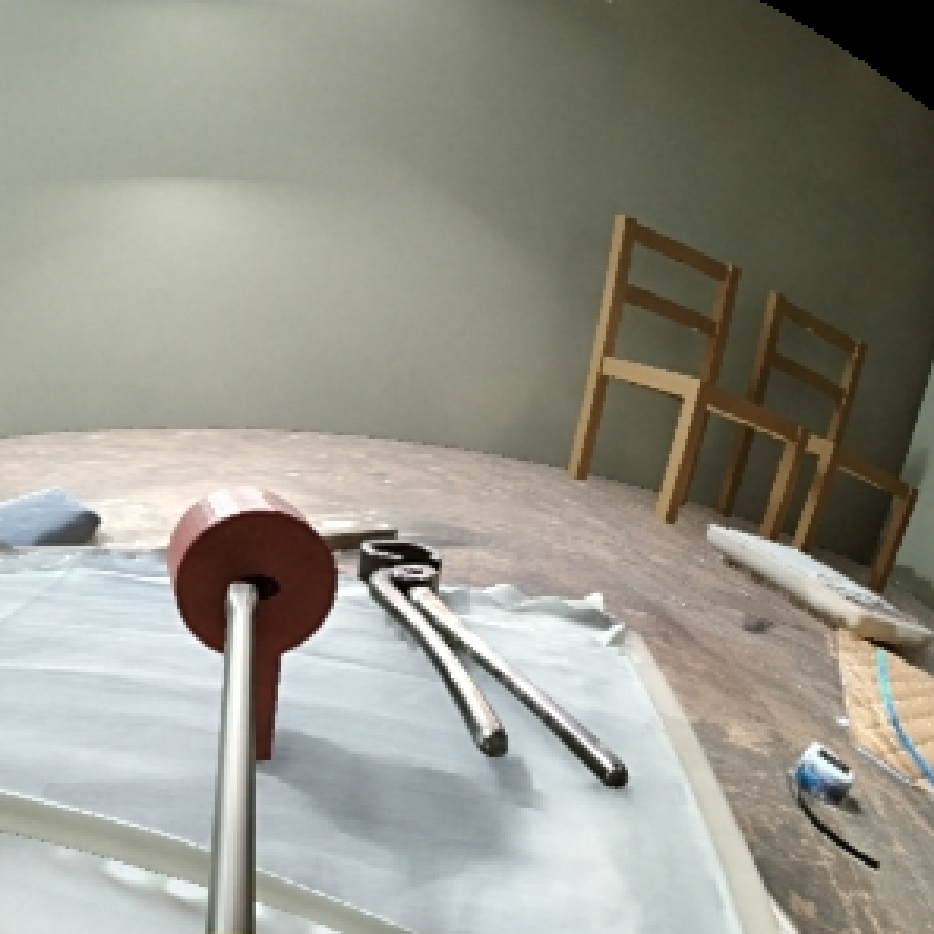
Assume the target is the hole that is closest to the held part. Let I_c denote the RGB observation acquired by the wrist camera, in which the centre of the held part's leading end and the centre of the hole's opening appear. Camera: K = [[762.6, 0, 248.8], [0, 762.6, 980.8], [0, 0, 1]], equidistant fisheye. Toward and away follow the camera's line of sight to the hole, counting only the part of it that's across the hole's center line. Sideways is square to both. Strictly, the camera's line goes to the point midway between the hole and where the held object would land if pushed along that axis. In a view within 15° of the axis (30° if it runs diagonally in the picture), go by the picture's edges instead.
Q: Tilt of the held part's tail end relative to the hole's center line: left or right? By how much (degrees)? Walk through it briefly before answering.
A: Leading end at [242, 584]
50 mm back along its center line: [240, 656]
If it were straight, that would be at [274, 650]
The difference has a component of 33.1 px left
At about 4.14 px/mm, that's 33.1 / 4.14 = 8.0 mm
Its tail end leans asin(8.0 / 50) = 9° that way, so its leading end points right
Final answer: Left, 9°
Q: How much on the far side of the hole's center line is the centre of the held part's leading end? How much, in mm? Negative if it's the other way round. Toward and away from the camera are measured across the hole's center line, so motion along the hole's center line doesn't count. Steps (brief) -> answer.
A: Leading end at [242, 584], hole at [258, 587]
Gap along the axis ≈ 1.7 mm
Pushed straight in, it lands at [241, 583]
Its miss has a component of 10.8 px to the near side
Scale that way ≈ 3.03 px/mm
Offset = 10.8 / 3.03 = 3.6 mm
Final answer: -3.6
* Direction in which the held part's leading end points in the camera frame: [0.01, -0.77, 0.64]
